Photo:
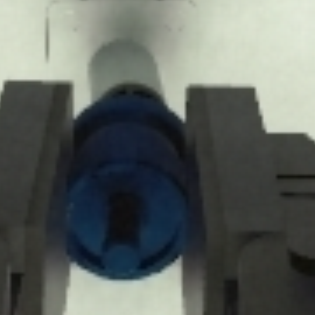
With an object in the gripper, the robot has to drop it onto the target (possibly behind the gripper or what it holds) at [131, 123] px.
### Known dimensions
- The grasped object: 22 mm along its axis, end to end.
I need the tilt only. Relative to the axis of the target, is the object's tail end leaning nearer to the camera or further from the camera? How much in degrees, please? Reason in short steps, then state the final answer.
Leading end at (128, 152)
20 mm back along its center line: (125, 245)
If it were straight, that would be at (137, 232)
The difference has a component of 12.5 px further from the camera
At about 9.85 px/mm, that's 12.5 / 9.85 = 1.3 mm
Its tail end leans asin(1.3 / 20) = 4° that way, so its leading end points nearer to the camera
So: further, 4°
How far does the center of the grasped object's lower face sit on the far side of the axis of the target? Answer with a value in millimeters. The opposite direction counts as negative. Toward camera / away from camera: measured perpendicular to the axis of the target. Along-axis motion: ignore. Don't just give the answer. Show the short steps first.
Leading end at (128, 152), target at (131, 123)
Gap along the axis ≈ 1.5 mm
Pushed straight on, it lands at (128, 147)
Its miss has a component of 22.9 px further from the camera
Scale that way ≈ 8.78 px/mm
Offset = 22.9 / 8.78 = 2.6 mm
So: +2.6
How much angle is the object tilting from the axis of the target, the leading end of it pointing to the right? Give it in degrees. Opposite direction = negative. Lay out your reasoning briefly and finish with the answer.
Leading end at (128, 152)
20 mm back along its center line: (125, 245)
If it were straight, that would be at (137, 232)
The difference has a component of 13.6 px to the left
At about 10.68 px/mm, that's 13.6 / 10.68 = 1.3 mm
Its tail end leans asin(1.3 / 20) = 4° that way, so its leading end points to the right
So: +4
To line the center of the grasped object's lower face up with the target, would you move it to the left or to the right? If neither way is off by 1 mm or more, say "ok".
ok
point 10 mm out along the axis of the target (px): (135, 159)
